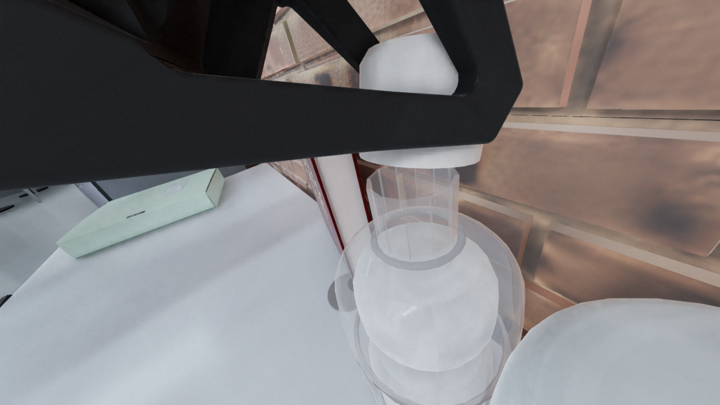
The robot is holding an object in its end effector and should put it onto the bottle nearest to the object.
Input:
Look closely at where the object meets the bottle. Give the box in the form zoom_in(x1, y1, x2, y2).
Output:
zoom_in(310, 20, 550, 260)
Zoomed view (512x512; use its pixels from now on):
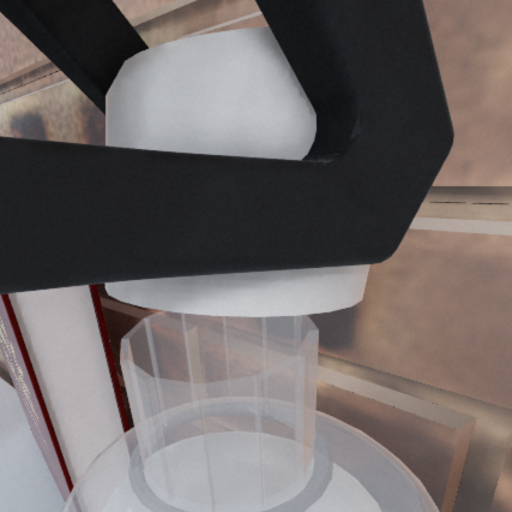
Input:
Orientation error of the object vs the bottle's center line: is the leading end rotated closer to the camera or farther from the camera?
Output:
closer
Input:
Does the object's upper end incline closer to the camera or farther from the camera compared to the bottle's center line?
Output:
farther
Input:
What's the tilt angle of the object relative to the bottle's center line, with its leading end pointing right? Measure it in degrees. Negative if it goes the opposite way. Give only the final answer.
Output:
-9
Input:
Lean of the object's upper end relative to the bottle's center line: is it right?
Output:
yes
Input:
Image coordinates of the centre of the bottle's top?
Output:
[211, 334]
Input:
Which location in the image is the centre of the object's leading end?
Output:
[226, 288]
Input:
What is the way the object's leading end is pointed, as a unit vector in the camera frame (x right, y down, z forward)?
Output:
[0.01, 0.92, 0.40]
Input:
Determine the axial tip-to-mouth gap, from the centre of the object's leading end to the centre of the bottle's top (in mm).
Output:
8 mm
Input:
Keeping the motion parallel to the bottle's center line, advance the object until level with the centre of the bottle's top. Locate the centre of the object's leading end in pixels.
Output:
[230, 334]
